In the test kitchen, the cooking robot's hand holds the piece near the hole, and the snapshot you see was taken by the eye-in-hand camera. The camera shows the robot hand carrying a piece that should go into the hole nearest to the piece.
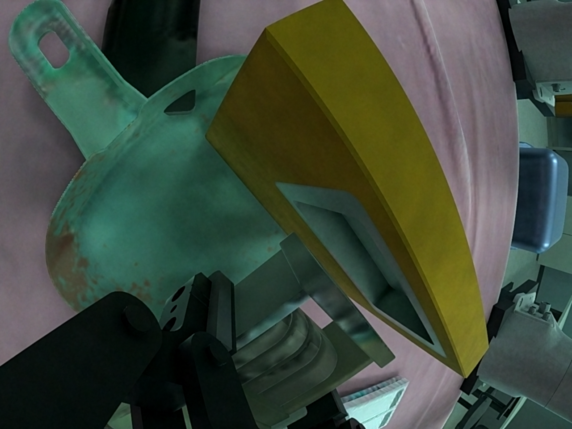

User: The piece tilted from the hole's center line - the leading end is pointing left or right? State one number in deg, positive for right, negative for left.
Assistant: 8

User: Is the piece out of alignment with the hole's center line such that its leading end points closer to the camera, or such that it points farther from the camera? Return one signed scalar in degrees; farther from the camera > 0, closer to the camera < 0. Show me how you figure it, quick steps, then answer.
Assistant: Leading end at [348, 298]
30 mm back along its center line: [281, 348]
If it were straight, that would be at [286, 358]
The difference has a component of 2.1 px farther from the camera
At about 0.55 px/mm, that's 2.1 / 0.55 = 3.8 mm
Its tail end leans asin(3.8 / 30) = 7° that way, so its leading end points closer to the camera
Answer: -7

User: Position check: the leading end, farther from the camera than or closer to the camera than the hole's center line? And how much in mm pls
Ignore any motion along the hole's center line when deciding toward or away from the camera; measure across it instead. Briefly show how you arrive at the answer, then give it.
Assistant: Leading end at [348, 298], hole at [370, 278]
Gap along the axis ≈ 7.1 mm
Pushed straight in, it lands at [362, 284]
Its miss has a component of 8.9 px farther from the camera
Scale that way ≈ 0.61 px/mm
Offset = 8.9 / 0.61 = 14.6 mm
Answer: farther, 14.6 mm

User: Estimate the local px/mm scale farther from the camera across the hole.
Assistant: 0.7

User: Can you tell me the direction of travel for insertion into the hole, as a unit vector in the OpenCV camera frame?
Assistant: [0.72, -0.67, 0.17]

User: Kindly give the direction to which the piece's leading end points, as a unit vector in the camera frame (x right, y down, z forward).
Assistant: [0.78, -0.63, 0.00]
